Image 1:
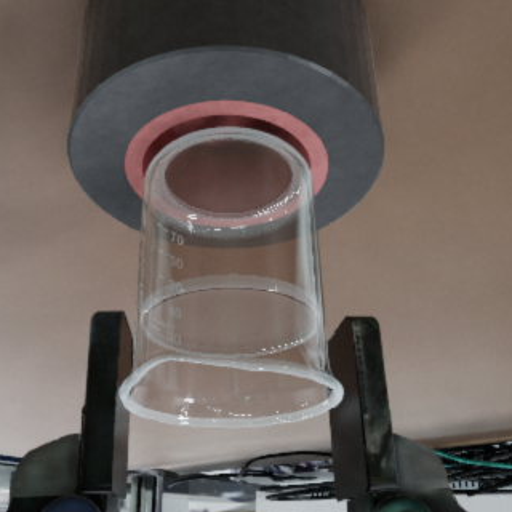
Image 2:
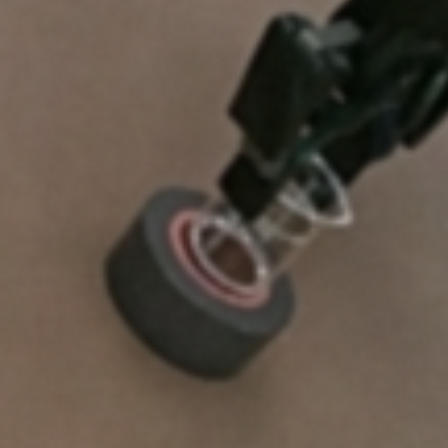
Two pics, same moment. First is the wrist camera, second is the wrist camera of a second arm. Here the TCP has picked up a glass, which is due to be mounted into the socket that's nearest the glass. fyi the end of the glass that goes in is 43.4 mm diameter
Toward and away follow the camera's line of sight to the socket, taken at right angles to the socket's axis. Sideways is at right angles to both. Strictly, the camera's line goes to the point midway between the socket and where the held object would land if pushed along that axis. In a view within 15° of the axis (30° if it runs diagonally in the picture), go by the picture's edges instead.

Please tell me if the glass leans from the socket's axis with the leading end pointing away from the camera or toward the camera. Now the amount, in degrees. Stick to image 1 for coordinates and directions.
1° away
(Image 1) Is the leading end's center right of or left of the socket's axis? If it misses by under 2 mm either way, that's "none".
none
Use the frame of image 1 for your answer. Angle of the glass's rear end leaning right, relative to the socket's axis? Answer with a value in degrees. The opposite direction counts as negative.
0
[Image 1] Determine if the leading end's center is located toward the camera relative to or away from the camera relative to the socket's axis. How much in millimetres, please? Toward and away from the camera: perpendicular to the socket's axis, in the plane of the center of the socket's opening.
2.0 mm toward
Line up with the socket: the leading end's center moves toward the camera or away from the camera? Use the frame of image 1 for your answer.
Away
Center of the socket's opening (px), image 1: (226, 174)
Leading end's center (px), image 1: (229, 177)
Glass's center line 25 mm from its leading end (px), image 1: (229, 261)
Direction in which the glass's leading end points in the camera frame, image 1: [-0.02, -0.92, 0.40]
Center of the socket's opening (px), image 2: (221, 257)
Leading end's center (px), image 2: (226, 257)
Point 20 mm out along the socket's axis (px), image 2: (244, 229)
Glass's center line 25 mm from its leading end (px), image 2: (255, 224)
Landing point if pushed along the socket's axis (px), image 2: (223, 261)
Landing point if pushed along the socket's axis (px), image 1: (228, 169)
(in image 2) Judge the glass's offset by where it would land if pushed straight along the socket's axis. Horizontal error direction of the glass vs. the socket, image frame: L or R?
R
